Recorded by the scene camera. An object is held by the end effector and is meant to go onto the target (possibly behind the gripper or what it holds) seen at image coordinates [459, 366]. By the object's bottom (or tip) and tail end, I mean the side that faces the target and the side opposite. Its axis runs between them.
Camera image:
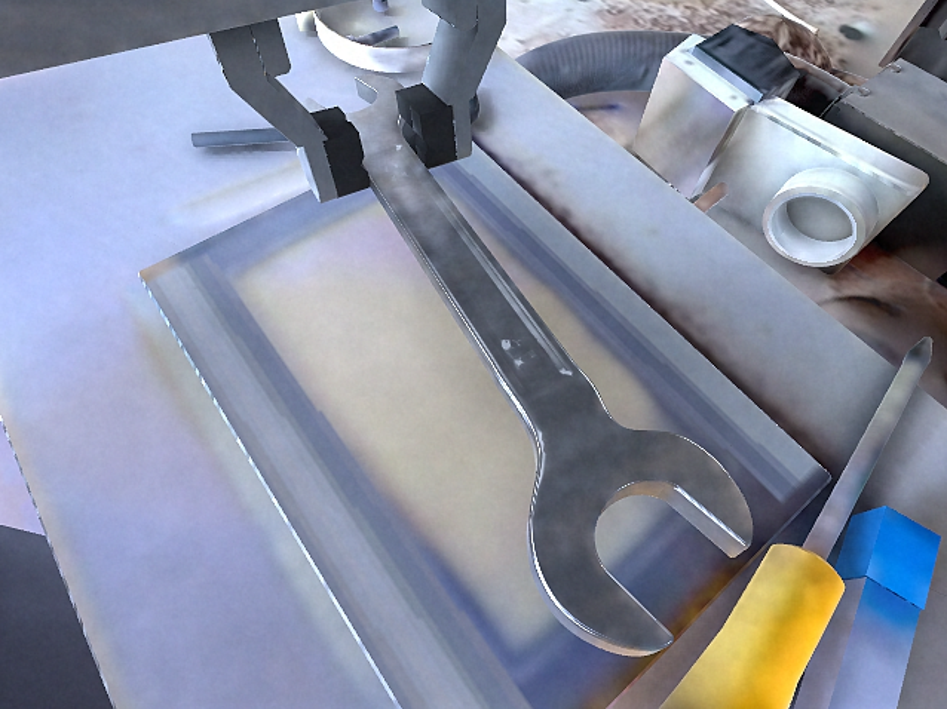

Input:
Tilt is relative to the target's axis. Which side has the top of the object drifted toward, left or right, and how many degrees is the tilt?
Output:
Left, 3°
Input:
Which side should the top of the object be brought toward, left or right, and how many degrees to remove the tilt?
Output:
Right, 3°
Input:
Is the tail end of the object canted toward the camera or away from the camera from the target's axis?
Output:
away
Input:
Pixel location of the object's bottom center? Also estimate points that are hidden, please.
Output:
(452, 271)
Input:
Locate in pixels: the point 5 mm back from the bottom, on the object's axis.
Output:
(451, 257)
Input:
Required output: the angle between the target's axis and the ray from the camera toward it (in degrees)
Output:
27°
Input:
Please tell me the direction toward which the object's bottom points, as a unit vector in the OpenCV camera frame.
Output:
[0.02, 0.58, 0.81]
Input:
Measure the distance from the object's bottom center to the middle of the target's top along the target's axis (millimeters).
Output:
51.2 mm
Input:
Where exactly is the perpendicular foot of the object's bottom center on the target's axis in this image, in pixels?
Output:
(460, 273)
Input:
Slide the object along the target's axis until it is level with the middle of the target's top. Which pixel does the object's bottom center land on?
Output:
(453, 364)
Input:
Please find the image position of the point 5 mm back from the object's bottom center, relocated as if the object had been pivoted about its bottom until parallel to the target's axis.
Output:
(452, 259)
